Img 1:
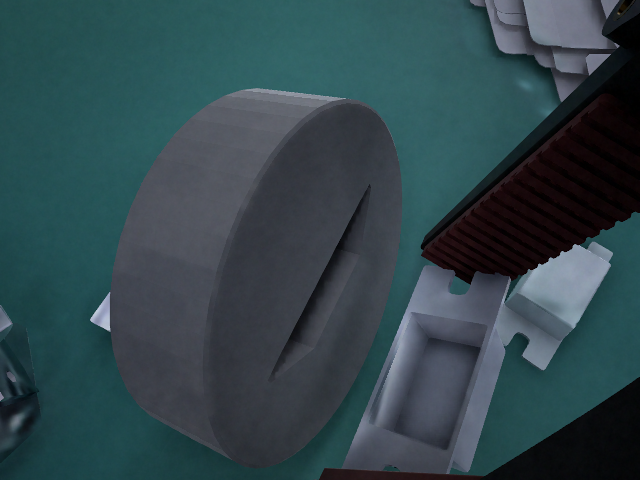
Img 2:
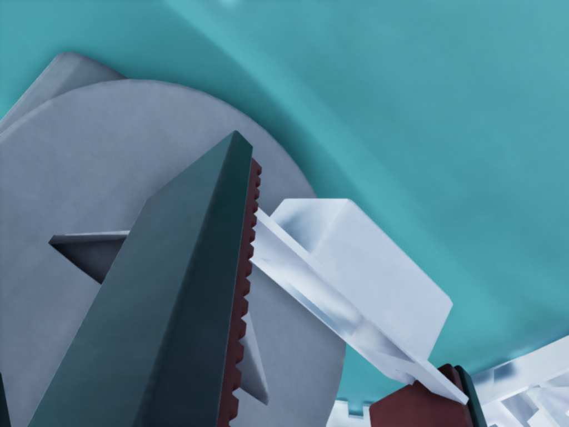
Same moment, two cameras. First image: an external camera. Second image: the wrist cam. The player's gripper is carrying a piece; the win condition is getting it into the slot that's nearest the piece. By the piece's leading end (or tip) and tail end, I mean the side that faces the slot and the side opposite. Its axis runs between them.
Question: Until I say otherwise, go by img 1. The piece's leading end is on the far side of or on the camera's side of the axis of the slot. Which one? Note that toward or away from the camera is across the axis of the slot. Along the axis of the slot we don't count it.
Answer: far side
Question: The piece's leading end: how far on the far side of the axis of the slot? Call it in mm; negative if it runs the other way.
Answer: 9
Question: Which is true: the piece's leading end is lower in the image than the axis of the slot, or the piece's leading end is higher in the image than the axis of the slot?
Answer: lower
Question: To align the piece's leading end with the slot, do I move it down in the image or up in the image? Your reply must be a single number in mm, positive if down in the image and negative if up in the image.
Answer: -17
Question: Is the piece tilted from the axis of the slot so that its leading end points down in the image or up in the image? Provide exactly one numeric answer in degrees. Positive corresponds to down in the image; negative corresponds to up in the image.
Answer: 5
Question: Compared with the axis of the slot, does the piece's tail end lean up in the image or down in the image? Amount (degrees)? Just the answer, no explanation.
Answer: up, 5°
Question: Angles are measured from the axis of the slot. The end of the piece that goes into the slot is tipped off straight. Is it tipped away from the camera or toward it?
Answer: away
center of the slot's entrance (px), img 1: (330, 286)
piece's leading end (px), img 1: (393, 373)
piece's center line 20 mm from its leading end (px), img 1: (465, 394)
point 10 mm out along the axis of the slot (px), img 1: (363, 296)
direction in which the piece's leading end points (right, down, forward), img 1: [-0.79, -0.09, 0.61]
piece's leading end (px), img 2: (313, 273)
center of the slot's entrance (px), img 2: (184, 302)
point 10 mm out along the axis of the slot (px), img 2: (210, 298)
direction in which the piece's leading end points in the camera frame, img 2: [-0.53, 0.02, 0.85]
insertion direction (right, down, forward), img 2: [-0.64, 0.18, 0.75]
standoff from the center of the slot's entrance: 22 mm
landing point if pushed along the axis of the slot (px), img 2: (251, 283)
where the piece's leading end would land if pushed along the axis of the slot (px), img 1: (324, 347)
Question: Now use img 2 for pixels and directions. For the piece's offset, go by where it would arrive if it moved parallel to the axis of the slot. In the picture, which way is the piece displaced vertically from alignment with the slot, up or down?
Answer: Up
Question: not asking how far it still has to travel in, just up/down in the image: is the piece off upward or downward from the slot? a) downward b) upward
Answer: b
